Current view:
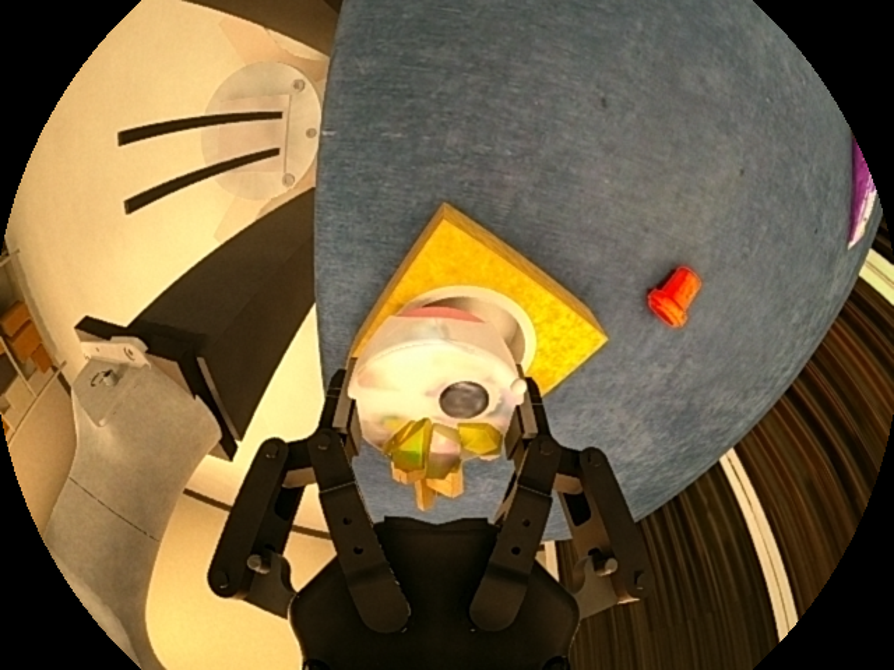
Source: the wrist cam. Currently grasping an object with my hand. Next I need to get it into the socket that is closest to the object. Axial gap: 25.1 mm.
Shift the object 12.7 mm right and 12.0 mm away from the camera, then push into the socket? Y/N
No. Tilt the object's tail end 4° away from the camera, pivoting on its leading end. Then make that move, and guide it straight in.
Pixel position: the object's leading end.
[435, 369]
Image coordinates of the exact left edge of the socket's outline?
[395, 353]
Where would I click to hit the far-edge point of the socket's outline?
[459, 396]
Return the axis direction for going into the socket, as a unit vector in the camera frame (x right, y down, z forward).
[0.00, -0.61, 0.79]
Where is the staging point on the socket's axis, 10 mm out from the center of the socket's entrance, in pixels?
[461, 365]
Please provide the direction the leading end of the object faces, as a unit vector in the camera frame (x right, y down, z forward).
[-0.03, -0.55, 0.83]
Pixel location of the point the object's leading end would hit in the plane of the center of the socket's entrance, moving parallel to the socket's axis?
[436, 336]
